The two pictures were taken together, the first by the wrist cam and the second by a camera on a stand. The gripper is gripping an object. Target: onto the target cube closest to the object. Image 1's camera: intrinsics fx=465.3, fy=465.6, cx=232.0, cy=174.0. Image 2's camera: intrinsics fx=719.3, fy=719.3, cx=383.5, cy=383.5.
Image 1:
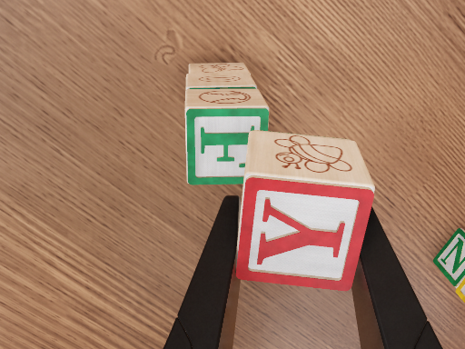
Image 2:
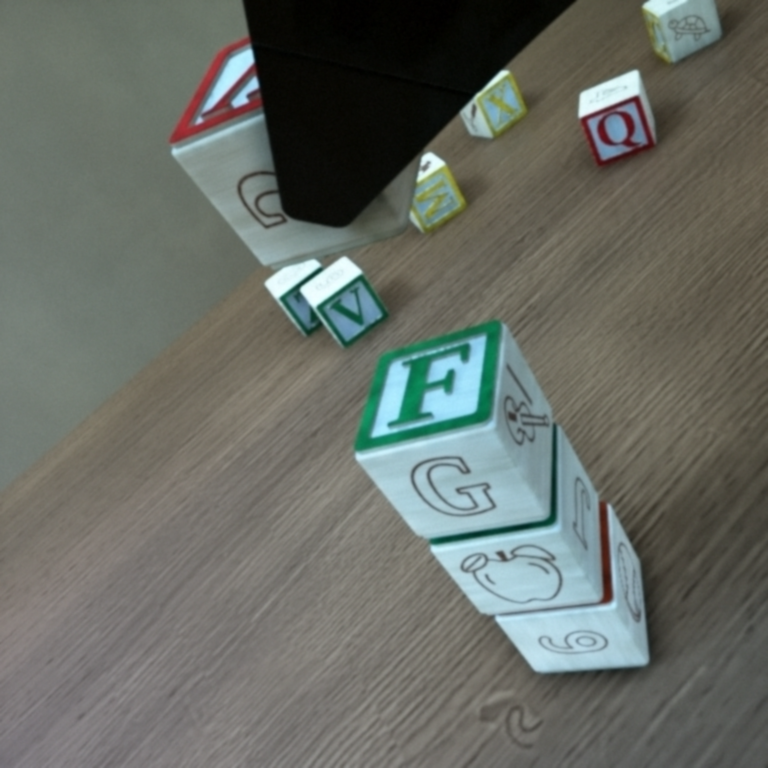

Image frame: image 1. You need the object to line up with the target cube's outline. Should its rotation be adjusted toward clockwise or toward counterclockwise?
It should be adjusted toward counterclockwise.
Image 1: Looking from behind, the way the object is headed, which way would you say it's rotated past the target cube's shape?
Clockwise.
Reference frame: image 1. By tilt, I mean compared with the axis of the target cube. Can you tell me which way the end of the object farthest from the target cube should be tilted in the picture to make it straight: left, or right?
Right
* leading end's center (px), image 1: (295, 180)
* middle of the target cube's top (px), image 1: (227, 147)
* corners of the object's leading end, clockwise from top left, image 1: (250, 128), (354, 139), (336, 227), (241, 217)
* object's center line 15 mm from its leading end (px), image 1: (297, 206)
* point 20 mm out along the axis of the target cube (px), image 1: (232, 169)
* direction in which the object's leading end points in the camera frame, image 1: [0.07, -0.44, 0.89]
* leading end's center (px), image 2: (350, 201)
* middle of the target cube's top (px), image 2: (428, 383)
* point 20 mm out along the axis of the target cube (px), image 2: (379, 307)
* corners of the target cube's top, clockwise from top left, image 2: (380, 354), (501, 317), (489, 420), (351, 452)
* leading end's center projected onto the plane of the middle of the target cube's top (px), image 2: (430, 331)
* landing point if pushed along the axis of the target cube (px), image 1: (275, 141)
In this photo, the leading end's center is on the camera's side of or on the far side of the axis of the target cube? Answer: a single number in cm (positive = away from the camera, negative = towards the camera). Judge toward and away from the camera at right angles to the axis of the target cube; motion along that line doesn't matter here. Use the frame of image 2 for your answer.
1.61
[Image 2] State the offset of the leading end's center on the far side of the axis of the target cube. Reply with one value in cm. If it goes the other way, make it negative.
1.61
